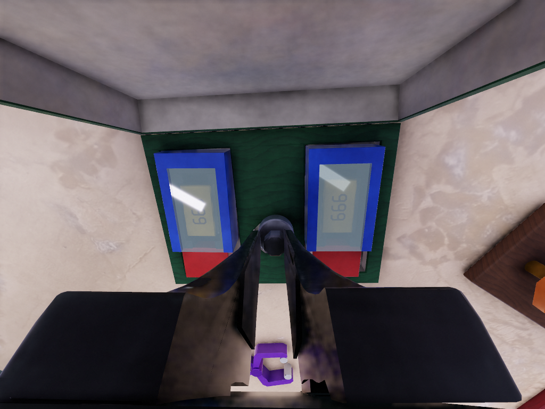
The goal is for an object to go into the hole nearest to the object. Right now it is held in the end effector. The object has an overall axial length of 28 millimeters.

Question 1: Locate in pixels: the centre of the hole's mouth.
(271, 237)
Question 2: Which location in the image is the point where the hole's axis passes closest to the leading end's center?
(271, 240)
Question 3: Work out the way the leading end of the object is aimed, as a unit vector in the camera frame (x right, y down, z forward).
[0.03, -0.22, 0.97]
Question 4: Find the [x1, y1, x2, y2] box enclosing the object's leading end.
[258, 214, 293, 247]
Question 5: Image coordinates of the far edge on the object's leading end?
(274, 247)
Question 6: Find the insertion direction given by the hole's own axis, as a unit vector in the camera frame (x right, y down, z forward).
[0.05, -0.34, 0.94]
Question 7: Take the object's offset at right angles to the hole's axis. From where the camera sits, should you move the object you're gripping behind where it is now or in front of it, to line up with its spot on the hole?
Behind
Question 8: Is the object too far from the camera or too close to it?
Too close to the camera, by 8 mm.
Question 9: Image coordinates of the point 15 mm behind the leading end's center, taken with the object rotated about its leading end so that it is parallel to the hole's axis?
(275, 241)
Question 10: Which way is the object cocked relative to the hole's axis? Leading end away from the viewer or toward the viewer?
away
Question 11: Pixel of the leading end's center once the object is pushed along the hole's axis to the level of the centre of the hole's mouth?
(276, 228)
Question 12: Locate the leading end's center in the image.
(275, 231)
